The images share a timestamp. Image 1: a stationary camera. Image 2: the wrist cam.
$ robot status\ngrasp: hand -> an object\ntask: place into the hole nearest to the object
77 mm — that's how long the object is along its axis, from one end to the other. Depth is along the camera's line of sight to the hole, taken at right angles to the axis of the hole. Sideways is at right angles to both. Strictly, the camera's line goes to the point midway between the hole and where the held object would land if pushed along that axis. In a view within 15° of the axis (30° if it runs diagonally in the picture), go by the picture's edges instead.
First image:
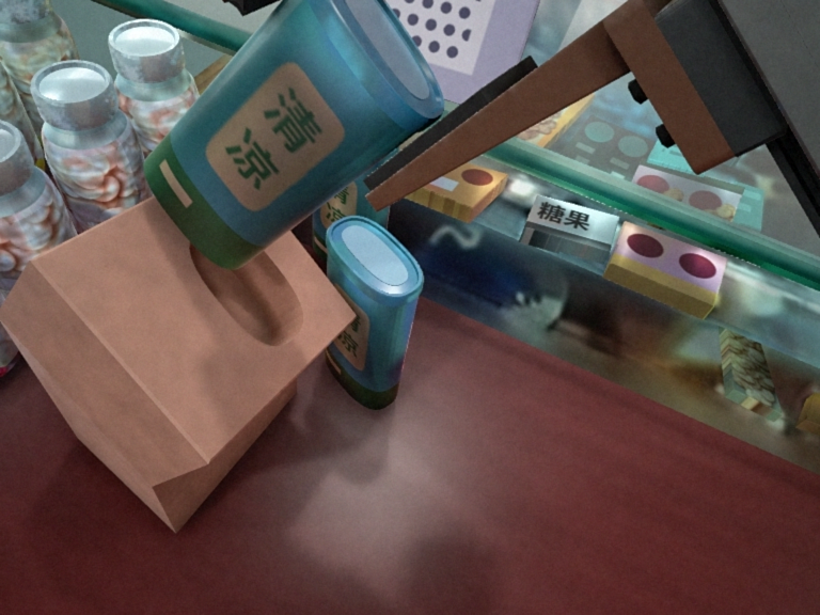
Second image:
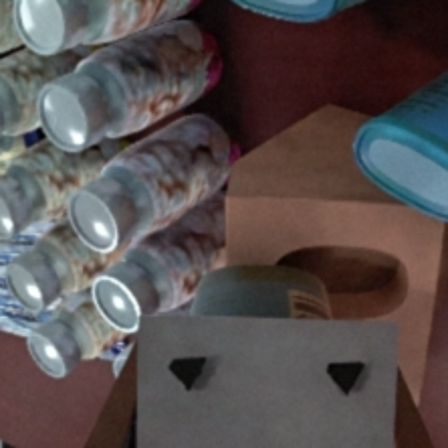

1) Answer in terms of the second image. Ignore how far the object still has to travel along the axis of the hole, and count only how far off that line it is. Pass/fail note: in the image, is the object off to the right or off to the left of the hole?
Off to the left
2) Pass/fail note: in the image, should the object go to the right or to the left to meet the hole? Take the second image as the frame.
To the right
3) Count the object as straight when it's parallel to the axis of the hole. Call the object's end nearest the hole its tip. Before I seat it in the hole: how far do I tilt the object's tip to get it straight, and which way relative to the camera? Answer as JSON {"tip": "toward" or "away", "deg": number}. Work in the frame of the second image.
{"tip": "toward", "deg": 5}
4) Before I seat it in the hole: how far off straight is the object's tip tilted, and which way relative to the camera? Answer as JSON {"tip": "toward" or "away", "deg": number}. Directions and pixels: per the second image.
{"tip": "away", "deg": 5}
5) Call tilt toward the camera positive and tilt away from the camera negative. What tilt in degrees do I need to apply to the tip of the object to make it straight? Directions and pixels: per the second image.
+5°
